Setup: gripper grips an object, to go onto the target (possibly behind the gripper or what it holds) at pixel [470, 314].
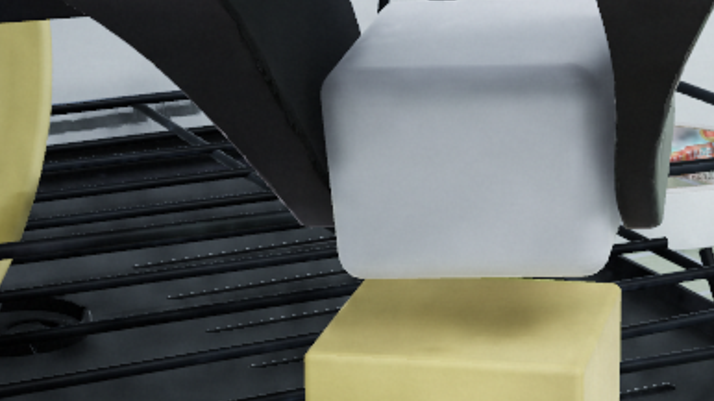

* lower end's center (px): (496, 232)
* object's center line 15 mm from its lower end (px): (486, 121)
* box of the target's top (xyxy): [301, 266, 622, 368]
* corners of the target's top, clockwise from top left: (370, 266), (622, 279), (583, 368), (301, 352)
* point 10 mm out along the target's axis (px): (470, 238)
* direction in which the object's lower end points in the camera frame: [0.05, 0.94, 0.32]
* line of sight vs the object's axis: 69 degrees
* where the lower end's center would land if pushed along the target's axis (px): (496, 301)
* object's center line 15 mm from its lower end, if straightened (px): (496, 118)

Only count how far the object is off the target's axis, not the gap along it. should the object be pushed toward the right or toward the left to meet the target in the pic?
toward the left

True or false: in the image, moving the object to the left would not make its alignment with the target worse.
True

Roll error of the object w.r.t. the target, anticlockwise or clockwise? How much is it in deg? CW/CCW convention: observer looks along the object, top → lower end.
0 degrees

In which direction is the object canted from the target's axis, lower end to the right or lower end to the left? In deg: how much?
right, 5 degrees

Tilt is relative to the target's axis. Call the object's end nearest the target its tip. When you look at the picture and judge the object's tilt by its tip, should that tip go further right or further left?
The tip should go further left.

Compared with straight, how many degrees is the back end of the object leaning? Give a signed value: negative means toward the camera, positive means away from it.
-5°

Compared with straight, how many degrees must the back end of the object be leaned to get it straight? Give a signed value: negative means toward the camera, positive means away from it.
+5°

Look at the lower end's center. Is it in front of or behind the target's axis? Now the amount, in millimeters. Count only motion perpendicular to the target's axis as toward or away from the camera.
behind, 5.1 mm

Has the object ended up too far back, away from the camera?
Yes
